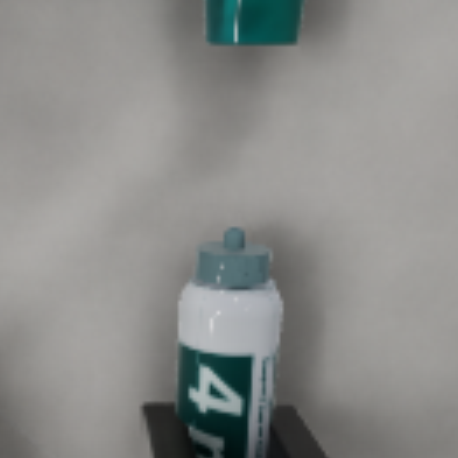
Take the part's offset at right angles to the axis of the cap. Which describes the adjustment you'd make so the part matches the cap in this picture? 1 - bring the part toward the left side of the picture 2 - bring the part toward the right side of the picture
2
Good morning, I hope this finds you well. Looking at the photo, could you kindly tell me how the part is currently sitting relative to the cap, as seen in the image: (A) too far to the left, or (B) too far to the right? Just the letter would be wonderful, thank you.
A
